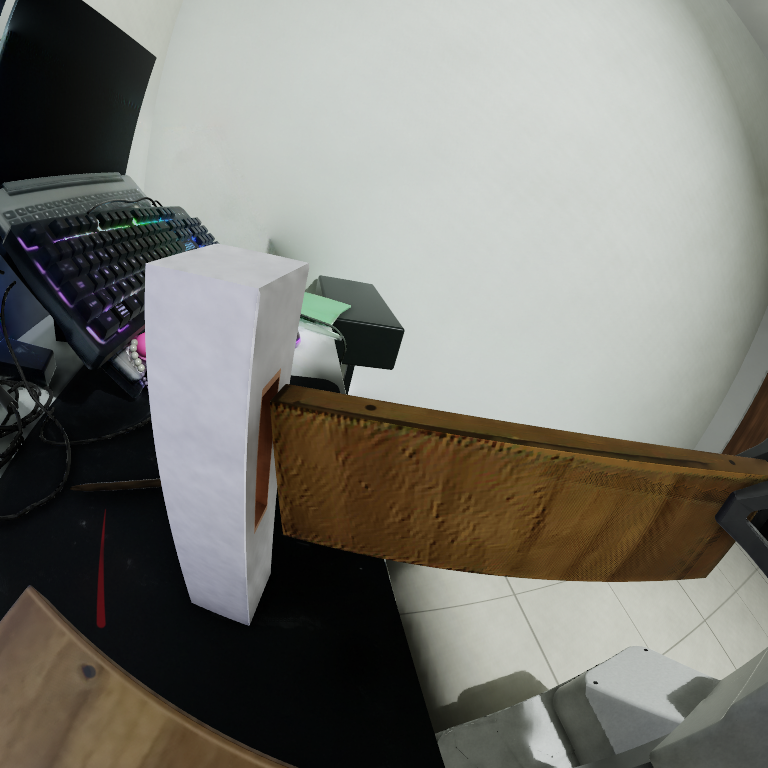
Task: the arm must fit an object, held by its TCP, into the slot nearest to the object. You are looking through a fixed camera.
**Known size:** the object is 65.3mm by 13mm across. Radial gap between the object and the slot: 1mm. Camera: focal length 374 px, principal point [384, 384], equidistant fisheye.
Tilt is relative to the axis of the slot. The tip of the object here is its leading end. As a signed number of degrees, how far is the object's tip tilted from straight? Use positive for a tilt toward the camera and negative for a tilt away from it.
-9°
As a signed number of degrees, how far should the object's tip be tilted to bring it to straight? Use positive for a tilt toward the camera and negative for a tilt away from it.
+9°
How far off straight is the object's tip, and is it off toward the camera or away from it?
9°, away from the camera
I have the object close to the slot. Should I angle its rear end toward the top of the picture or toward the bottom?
Bottom
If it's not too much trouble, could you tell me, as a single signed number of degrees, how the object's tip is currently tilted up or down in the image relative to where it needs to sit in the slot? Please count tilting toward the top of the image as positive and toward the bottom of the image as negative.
-4°
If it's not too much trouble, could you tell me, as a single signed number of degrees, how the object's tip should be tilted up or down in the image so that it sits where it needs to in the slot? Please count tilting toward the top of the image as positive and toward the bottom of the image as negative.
+4°
